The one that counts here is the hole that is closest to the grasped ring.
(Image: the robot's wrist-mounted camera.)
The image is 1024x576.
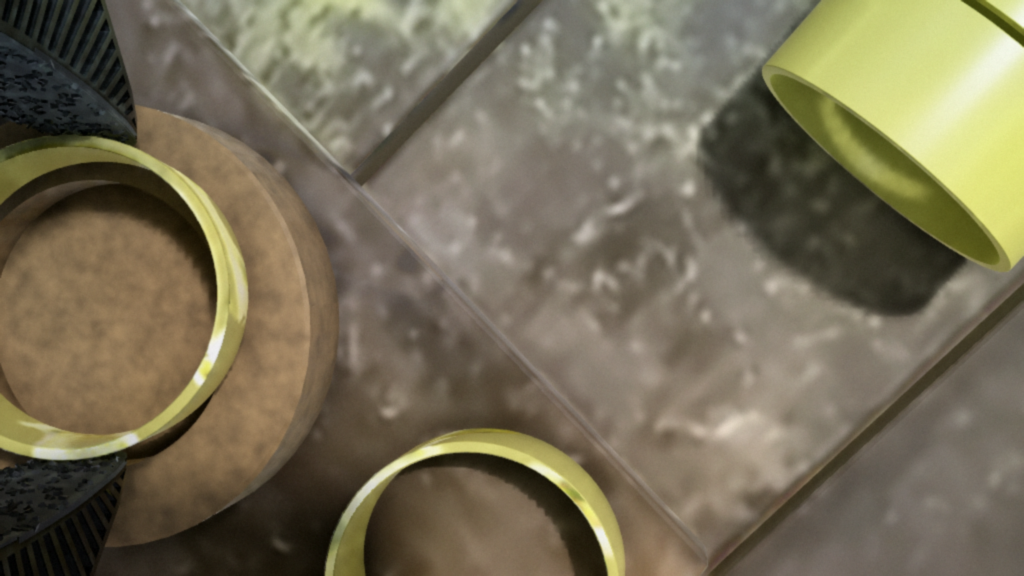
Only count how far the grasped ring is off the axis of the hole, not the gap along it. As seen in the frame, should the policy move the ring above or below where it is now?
Below

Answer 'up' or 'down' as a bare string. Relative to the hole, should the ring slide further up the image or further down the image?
down

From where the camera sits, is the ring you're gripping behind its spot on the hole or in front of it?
In front

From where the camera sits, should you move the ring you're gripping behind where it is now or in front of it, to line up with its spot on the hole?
Behind

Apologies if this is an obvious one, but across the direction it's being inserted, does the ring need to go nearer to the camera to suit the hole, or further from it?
further

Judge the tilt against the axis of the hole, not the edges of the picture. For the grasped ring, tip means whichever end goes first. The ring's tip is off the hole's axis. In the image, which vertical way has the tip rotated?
Down

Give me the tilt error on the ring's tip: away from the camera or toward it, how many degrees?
Away from the camera, 13°

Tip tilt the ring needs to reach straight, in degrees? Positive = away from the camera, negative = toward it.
-13°
